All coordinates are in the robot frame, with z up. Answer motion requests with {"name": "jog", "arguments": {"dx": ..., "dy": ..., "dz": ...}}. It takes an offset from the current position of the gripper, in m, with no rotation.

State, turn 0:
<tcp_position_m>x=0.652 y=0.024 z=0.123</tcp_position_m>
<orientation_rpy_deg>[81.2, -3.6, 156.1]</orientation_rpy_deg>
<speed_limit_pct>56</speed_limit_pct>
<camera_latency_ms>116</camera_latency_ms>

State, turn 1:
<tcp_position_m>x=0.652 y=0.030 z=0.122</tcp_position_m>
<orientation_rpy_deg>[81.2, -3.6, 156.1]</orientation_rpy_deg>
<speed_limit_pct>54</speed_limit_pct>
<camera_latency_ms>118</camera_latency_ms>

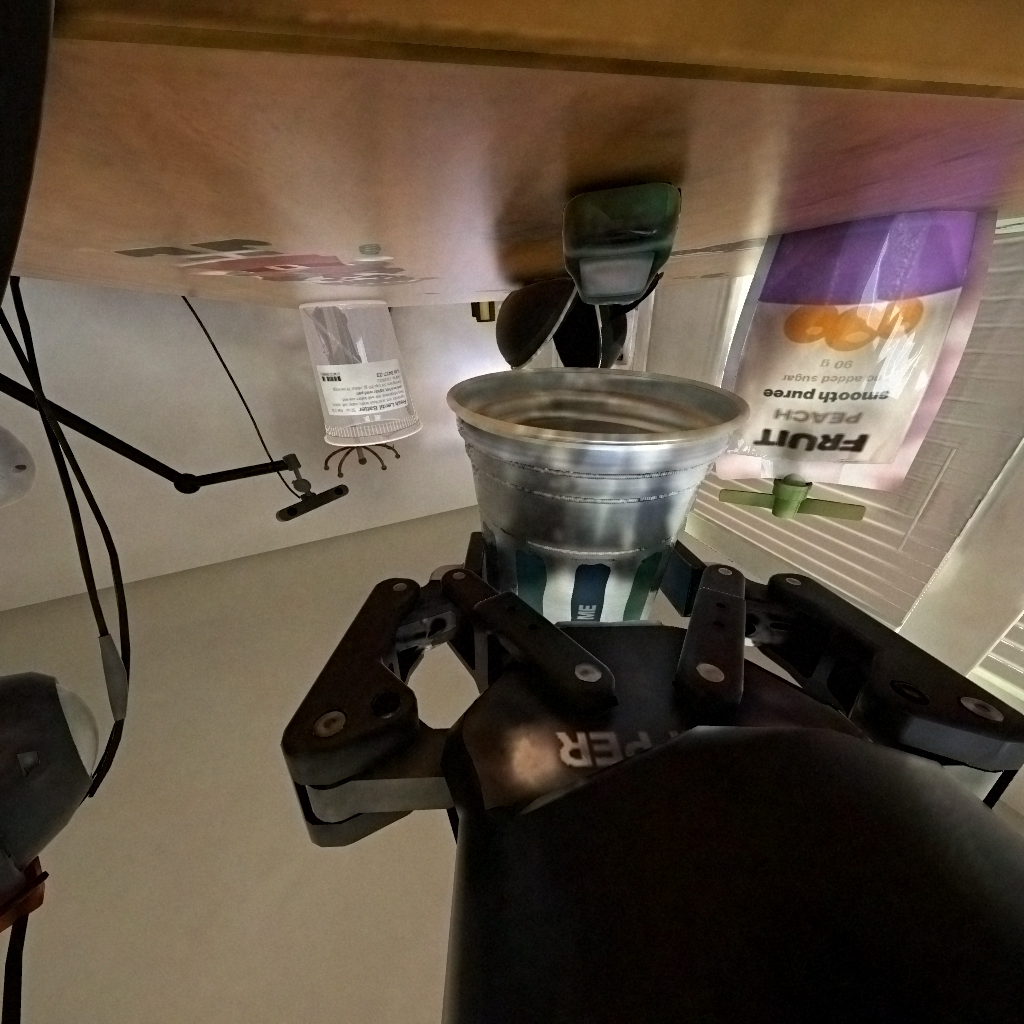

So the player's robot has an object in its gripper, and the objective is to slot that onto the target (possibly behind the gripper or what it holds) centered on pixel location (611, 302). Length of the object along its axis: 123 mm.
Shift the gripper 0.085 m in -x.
{"name": "jog", "arguments": {"dx": -0.085, "dy": 0.000, "dz": 0.000}}
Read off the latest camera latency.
118 ms
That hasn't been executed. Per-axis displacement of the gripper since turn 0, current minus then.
x=0.000 y=0.006 z=-0.001
